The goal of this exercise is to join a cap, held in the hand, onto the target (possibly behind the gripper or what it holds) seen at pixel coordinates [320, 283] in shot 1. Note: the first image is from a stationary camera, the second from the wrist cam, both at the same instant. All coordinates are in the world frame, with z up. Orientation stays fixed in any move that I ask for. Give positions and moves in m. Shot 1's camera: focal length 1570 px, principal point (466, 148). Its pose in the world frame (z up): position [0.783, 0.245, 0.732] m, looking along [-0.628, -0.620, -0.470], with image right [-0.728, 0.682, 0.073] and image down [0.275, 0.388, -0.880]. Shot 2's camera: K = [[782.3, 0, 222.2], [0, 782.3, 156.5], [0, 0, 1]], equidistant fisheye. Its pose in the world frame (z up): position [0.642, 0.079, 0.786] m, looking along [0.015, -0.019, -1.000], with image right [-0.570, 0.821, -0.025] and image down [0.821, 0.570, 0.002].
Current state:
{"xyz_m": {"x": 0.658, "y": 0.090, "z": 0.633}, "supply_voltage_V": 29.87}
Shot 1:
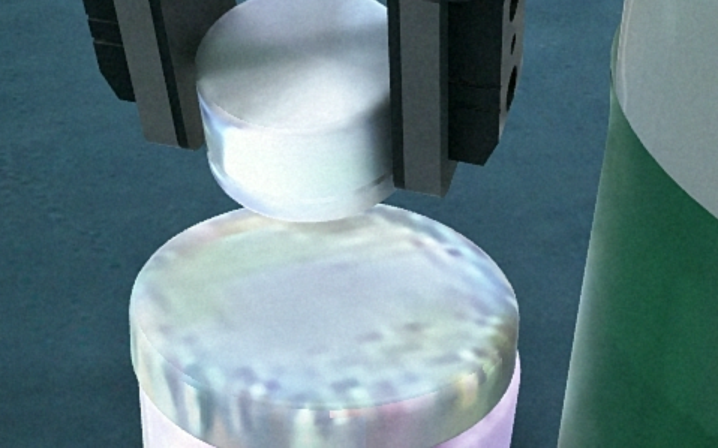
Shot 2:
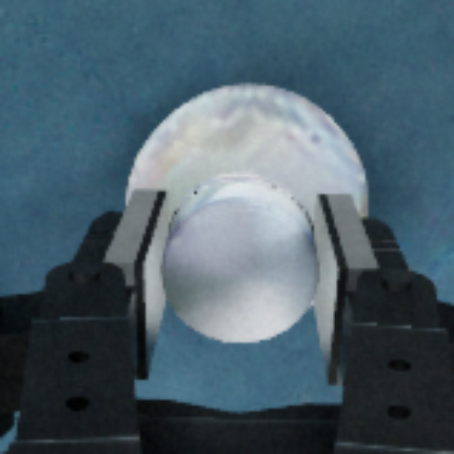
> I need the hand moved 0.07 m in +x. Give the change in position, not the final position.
{"x": 0.070, "y": 0.000, "z": 0.000}
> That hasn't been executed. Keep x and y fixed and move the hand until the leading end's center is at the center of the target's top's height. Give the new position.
{"x": 0.658, "y": 0.090, "z": 0.607}
